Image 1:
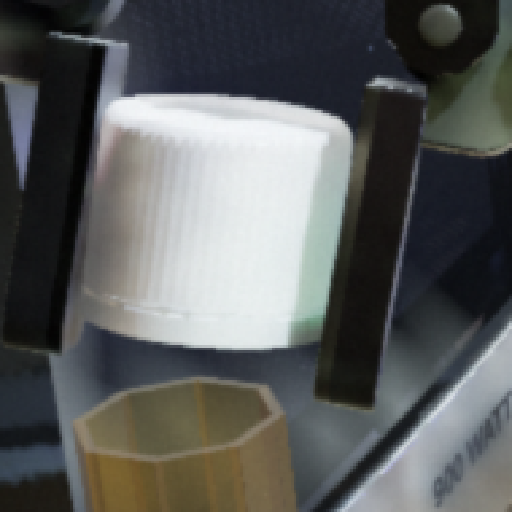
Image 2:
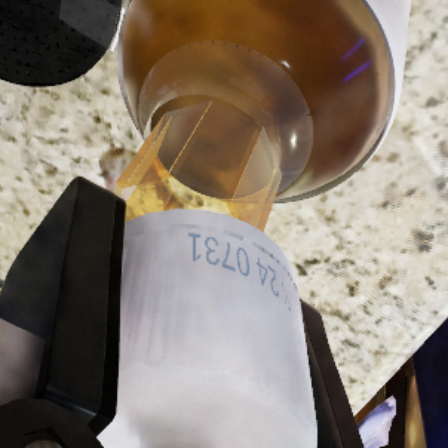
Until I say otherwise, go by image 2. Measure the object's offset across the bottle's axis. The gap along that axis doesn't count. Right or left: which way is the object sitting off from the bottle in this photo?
right

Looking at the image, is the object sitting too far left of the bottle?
No

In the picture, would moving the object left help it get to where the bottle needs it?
Yes

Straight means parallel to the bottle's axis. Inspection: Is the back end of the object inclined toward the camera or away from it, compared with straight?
The back end is inclined 5° toward the camera.

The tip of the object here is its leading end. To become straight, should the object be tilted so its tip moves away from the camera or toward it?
It should be tilted so its tip moves toward the camera.

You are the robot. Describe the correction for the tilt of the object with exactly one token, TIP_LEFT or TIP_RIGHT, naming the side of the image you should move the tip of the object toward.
TIP_RIGHT

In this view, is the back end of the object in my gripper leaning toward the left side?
No
